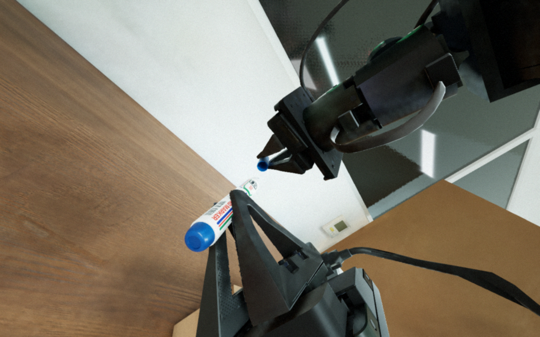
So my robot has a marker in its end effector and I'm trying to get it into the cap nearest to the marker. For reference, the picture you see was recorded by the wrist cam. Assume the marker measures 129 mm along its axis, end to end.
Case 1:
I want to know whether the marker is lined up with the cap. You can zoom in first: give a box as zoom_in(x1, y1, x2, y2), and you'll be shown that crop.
zoom_in(210, 120, 310, 220)
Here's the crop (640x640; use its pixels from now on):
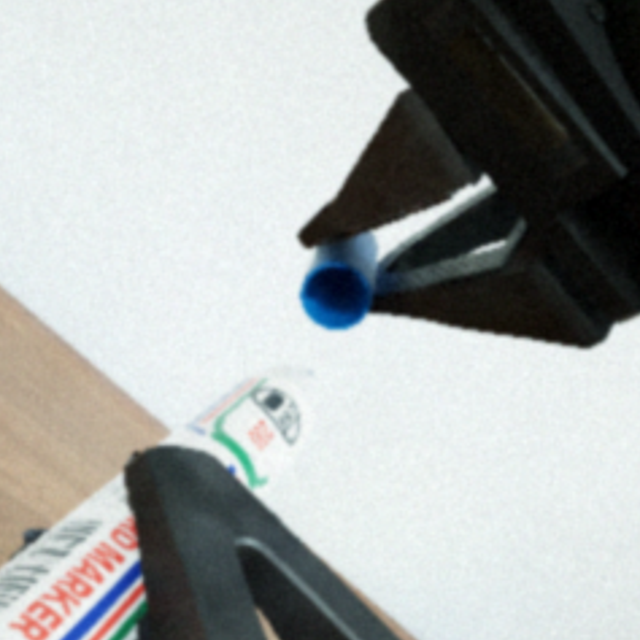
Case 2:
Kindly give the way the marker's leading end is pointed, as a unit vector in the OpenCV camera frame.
[0.18, -0.19, 0.97]
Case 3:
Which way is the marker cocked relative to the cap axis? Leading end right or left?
Right
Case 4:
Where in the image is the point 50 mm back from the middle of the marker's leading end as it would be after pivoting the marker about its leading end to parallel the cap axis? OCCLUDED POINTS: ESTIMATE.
[272, 503]
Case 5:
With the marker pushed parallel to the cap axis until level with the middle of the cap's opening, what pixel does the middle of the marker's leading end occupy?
[322, 329]
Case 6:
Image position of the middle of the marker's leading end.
[309, 375]
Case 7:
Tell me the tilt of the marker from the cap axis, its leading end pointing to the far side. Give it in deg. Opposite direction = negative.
5
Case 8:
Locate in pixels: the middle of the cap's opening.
[335, 297]
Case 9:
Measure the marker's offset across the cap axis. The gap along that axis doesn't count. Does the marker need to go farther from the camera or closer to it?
Closer to the camera, by 8 mm.
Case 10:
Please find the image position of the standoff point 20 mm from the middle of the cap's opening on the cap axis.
[326, 329]
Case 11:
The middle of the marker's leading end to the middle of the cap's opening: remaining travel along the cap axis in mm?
26 mm
